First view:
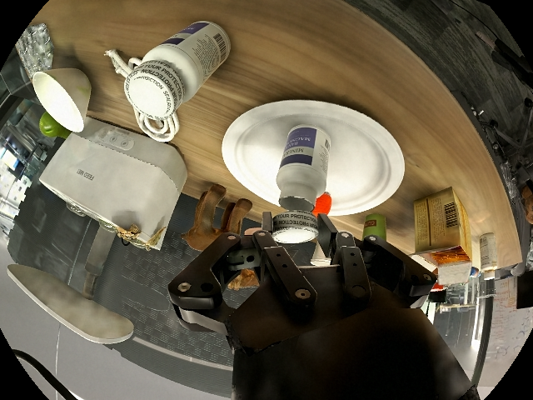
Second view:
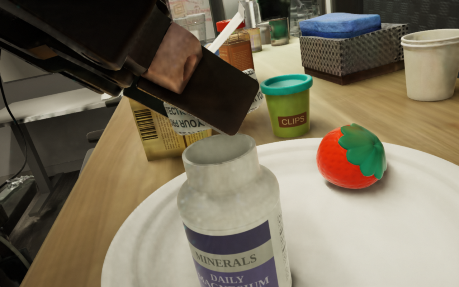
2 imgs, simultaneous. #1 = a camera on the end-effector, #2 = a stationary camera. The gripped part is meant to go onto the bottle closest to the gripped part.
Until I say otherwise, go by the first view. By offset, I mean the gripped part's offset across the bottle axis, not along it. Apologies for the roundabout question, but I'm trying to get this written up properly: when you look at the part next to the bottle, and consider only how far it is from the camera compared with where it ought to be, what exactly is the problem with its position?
It's too far from the camera

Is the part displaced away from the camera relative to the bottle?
Yes

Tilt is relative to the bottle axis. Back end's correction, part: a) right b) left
b

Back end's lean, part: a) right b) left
a

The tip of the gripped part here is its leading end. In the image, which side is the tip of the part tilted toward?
Left

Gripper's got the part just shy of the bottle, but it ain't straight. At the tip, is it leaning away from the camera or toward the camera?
Away
